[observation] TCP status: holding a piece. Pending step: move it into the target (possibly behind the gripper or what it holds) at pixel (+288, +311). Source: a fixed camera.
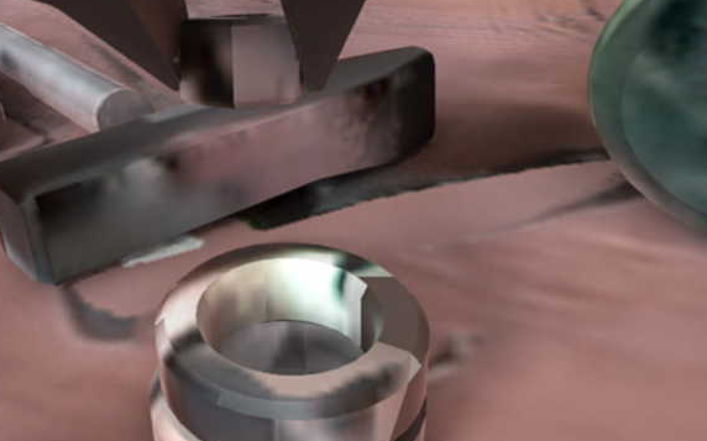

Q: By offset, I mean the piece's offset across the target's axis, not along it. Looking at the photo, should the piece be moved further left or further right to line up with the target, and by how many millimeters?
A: Further right, 4.5 mm
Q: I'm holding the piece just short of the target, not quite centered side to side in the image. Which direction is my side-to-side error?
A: Leftward.
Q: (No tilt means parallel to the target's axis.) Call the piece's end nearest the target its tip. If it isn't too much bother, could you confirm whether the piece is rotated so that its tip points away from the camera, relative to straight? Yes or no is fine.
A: No
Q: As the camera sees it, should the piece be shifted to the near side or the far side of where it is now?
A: the far side
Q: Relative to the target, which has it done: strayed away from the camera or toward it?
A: toward
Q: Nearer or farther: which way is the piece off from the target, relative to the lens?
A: Nearer
